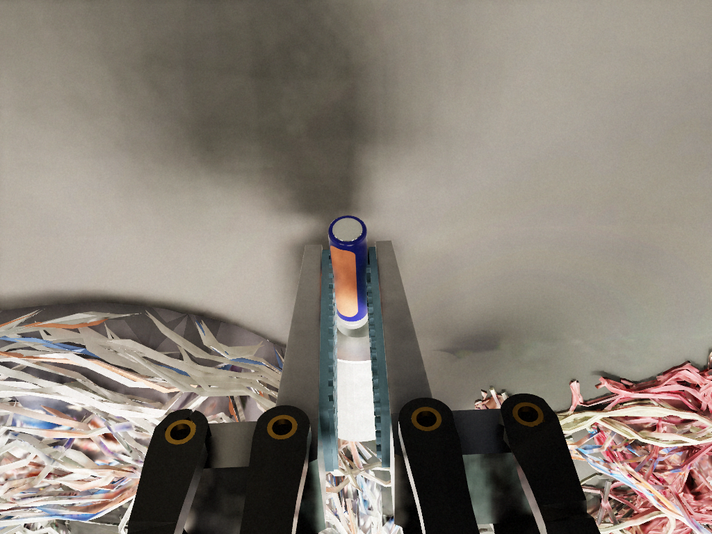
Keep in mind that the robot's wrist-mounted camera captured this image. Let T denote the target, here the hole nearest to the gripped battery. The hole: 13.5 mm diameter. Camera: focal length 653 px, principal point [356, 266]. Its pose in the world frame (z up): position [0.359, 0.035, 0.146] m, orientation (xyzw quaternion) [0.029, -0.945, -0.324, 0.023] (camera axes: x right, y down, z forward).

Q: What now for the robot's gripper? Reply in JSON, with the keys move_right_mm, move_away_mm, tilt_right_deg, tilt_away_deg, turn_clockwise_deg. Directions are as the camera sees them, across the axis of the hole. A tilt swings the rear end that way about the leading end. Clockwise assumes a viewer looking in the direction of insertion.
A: {"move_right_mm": 1.6, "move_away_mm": 0.6, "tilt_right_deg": 1, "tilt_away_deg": 16, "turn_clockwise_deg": 0}
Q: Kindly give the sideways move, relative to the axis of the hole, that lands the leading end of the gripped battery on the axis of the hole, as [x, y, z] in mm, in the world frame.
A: [-1.6, -0.1, -0.6]
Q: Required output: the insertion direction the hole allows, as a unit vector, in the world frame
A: [-0.09, 1.00, 0.00]
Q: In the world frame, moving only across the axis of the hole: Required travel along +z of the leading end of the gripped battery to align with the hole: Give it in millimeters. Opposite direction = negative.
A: -0.6
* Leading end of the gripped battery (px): [352, 317]
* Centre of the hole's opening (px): [357, 322]
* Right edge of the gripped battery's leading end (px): [368, 317]
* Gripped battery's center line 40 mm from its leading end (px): [348, 239]
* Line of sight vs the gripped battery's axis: 31 degrees
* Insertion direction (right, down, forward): [0.02, 0.79, 0.61]
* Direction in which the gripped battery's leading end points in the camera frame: [0.03, 0.58, 0.81]
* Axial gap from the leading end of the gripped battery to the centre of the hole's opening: 2.9 mm
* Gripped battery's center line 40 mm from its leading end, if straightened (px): [349, 211]
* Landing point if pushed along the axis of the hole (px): [352, 324]
